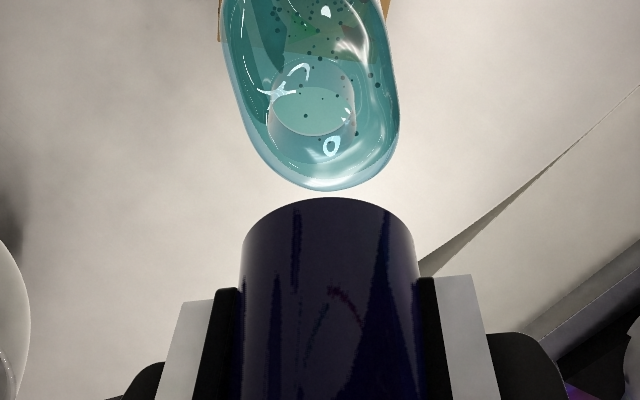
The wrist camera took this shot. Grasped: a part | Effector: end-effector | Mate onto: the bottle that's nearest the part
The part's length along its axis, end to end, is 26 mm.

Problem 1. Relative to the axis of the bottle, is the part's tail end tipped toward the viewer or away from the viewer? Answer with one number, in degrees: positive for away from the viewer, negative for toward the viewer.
9.1
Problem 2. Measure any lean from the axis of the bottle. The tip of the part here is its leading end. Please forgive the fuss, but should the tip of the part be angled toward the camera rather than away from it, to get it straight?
No
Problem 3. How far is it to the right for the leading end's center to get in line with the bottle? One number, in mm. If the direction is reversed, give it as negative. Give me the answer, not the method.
-2.4
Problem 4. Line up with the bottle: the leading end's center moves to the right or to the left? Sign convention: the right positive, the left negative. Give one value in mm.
-2.4
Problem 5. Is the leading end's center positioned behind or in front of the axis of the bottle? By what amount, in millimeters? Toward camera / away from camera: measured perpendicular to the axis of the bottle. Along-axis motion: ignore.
1.0 mm behind
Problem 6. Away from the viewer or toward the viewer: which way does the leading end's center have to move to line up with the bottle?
Toward
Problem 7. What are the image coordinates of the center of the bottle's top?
[310, 98]
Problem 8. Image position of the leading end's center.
[327, 254]
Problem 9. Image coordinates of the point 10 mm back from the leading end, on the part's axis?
[331, 321]
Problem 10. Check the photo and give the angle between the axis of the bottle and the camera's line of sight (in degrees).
28.4
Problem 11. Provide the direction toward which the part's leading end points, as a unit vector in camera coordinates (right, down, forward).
[-0.03, -0.73, 0.68]
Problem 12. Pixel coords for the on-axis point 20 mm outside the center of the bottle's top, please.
[309, 160]
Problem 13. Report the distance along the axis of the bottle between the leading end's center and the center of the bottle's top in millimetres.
40.2 mm
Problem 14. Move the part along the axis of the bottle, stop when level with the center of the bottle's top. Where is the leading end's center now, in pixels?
[323, 103]
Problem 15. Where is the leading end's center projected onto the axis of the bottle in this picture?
[308, 248]
